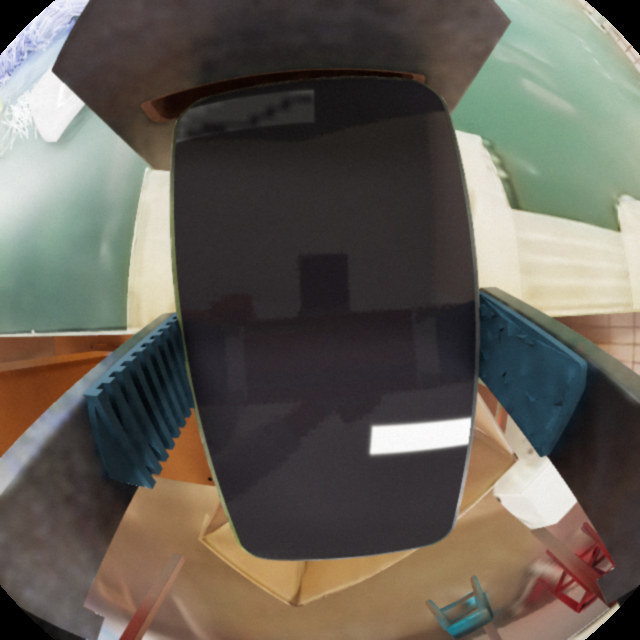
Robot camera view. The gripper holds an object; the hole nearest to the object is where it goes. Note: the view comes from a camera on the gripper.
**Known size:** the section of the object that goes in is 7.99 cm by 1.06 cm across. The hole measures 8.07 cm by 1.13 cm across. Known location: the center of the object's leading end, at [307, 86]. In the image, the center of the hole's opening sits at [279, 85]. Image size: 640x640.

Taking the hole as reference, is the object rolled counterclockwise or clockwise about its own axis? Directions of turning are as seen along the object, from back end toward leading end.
Counterclockwise
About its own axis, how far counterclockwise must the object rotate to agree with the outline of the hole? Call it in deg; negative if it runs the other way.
-2
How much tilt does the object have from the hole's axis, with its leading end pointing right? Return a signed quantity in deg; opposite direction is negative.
-1
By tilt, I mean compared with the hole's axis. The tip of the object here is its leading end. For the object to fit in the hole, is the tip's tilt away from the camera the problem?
No
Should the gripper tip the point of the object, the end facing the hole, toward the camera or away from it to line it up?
Away from it
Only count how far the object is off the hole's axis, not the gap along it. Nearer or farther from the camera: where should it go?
farther
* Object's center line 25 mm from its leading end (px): [314, 155]
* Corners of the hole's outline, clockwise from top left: [149, 101], [414, 74], [405, 97], [164, 121]
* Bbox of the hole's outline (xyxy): [149, 74, 414, 121]
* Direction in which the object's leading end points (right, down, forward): [-0.09, -0.99, -0.12]
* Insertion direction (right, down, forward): [-0.07, -1.00, 0.01]
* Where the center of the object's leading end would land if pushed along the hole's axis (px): [307, 82]
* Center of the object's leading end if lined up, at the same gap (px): [279, 90]
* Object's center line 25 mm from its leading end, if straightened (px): [312, 149]
